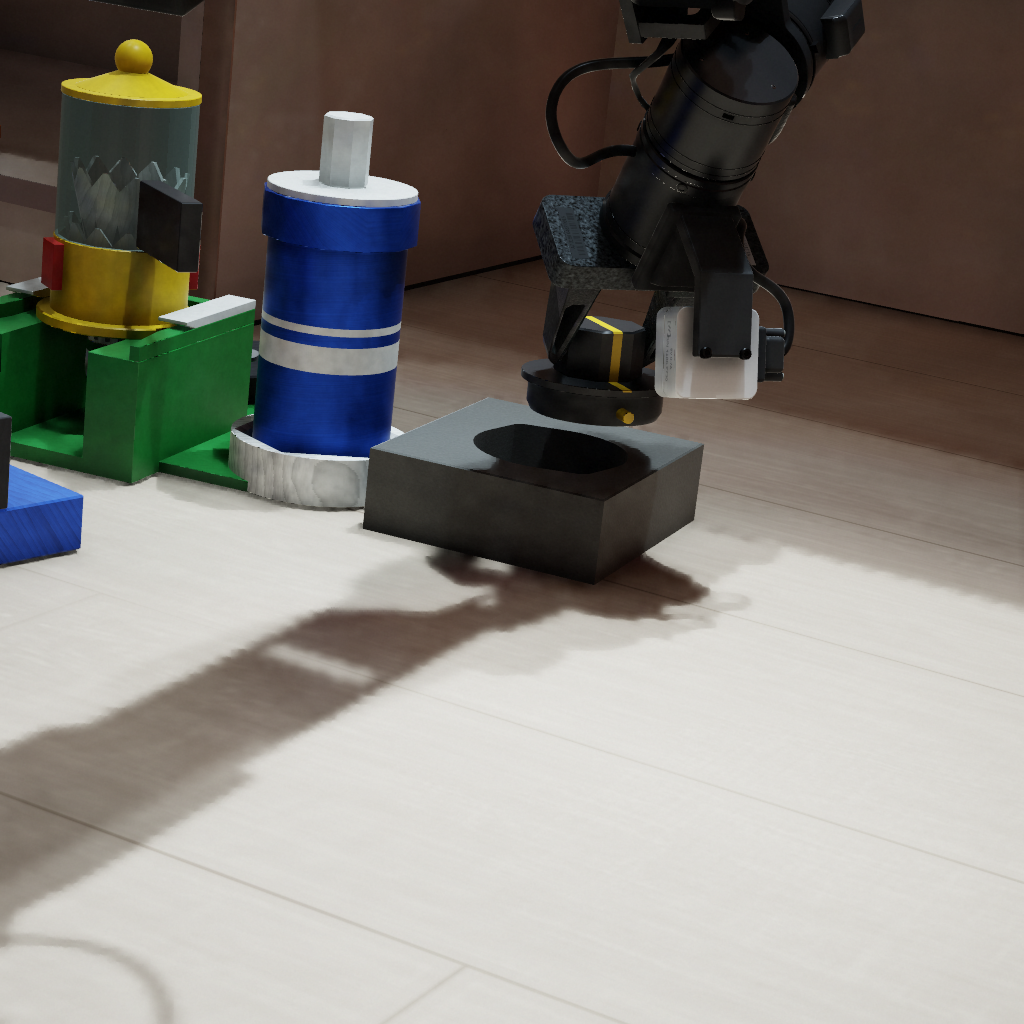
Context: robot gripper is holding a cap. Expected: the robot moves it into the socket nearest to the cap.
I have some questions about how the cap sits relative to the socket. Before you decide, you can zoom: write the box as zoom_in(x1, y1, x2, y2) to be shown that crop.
zoom_in(310, 110, 770, 570)
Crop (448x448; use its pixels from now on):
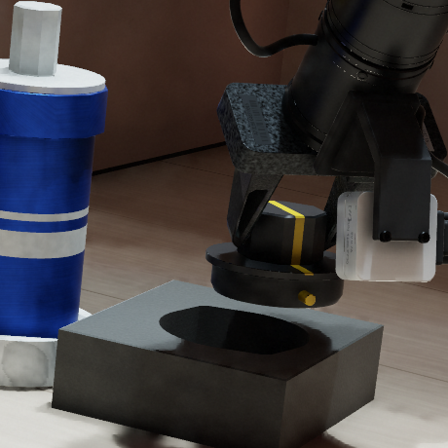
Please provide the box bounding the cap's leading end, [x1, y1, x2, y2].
[212, 279, 339, 308]
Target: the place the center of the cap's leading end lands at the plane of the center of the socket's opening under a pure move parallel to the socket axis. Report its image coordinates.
(271, 333)
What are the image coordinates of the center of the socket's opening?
(234, 329)
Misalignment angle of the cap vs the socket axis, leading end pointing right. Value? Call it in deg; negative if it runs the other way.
1
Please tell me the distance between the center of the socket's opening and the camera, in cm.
126.3 cm
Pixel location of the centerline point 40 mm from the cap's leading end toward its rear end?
(283, 219)
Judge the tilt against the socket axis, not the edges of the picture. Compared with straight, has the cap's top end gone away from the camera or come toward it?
Away
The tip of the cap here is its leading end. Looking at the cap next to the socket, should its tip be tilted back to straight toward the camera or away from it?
Its tip should be tilted back away from the camera.
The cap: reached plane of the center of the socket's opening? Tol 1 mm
No
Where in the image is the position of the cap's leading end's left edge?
(212, 287)
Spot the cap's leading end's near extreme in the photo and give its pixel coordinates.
(274, 307)
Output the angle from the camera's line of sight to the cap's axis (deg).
78°
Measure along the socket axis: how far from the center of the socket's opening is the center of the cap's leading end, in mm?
21.8 mm
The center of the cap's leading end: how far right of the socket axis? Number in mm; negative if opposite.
19.6
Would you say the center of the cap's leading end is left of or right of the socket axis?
Right
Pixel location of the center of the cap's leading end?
(276, 293)
